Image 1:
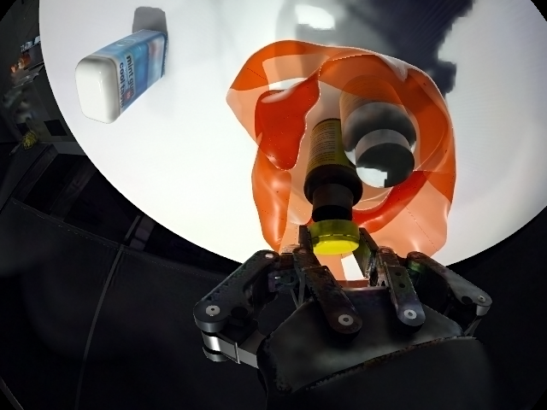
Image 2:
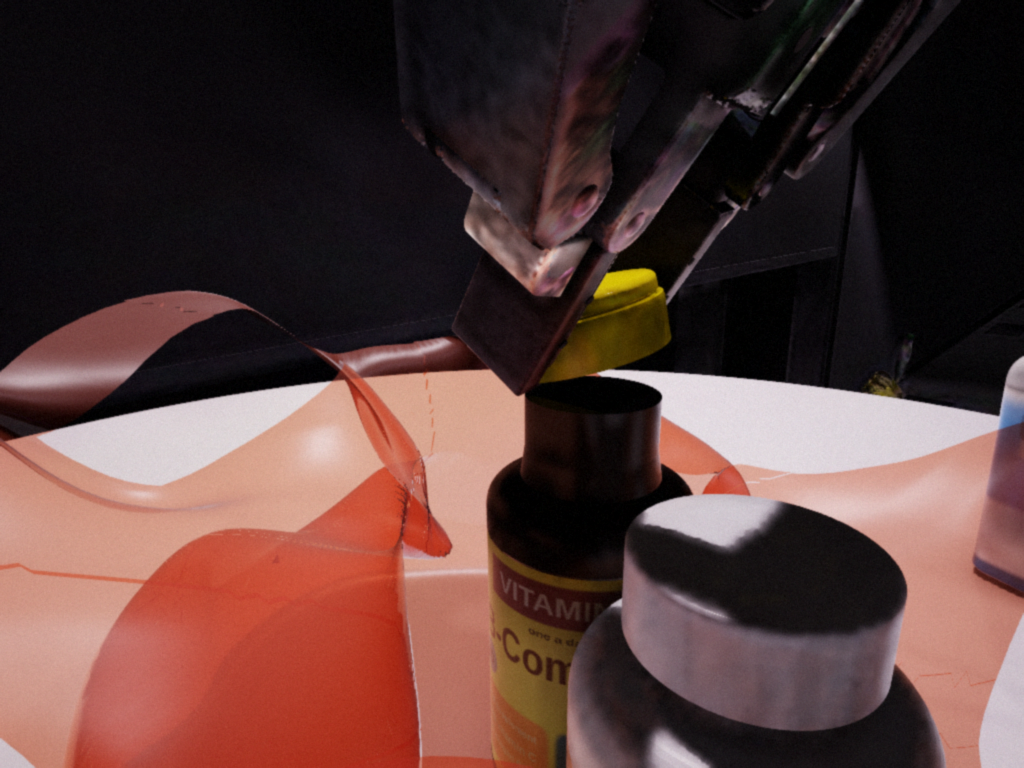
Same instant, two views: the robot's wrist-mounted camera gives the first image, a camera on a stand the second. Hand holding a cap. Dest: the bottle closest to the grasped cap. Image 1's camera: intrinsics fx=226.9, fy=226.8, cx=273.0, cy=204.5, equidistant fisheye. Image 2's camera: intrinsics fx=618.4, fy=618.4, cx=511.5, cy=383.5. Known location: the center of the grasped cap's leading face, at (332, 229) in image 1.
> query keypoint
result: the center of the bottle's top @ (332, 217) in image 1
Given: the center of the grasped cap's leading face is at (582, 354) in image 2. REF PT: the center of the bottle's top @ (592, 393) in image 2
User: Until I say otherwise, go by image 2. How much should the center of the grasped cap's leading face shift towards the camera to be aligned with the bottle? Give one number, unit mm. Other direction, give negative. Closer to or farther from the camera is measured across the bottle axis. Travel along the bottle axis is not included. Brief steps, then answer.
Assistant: Image 2: leading end at (582, 354), bottle at (592, 393)
Image 1: leading end at (332, 229), bottle at (332, 217)
Let g be the gap along the axis, d the offset away from image 2's camera, and s the offset to the right in image 2
s ≈ -2.4 mm
In image 2 it looks 8.7 mm out along the axis: 0.96 g + 0.28 d = 8.7
In image 1 it looks 0.5 mm across the axis (right is positive): -0.9 d - 0.44 s = 0.5
Solving: g = 8.9 mm, d = 0.6 mm
Final answer: 0.6
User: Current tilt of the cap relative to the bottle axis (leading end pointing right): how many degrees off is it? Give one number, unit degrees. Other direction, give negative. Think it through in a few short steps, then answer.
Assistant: Leading end at (582, 354)
10 mm back along its center line: (572, 312)
If it were straight, that would be at (583, 310)
The difference has a component of 11.0 px left
At about 4.51 px/mm, that's 11.0 / 4.51 = 2.4 mm
Its tail end leans asin(2.4 / 10) = 14° that way, so its leading end points right
Final answer: 14
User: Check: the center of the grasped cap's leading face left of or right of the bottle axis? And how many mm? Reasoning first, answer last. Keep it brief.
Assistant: Leading end at (582, 354), bottle at (592, 393)
Gap along the axis ≈ 8.9 mm
Pushed straight on, it lands at (581, 392)
Its miss has a component of 10.4 px left
Scale that way ≈ 4.38 px/mm
Offset = 10.4 / 4.38 = 2.4 mm
Final answer: left, 2.4 mm
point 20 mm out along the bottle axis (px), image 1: (330, 240)
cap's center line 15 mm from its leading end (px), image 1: (332, 248)
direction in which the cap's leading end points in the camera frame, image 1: [0.05, -0.90, 0.43]
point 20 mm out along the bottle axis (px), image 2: (594, 306)
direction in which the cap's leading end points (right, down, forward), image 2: [0.25, 0.94, 0.23]
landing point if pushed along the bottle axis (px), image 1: (332, 219)
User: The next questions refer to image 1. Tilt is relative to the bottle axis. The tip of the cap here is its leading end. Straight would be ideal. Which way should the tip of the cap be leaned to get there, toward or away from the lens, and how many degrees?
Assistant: Away from the lens, 13°
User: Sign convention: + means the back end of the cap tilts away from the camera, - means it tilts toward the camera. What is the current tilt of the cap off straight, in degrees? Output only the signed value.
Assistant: +13
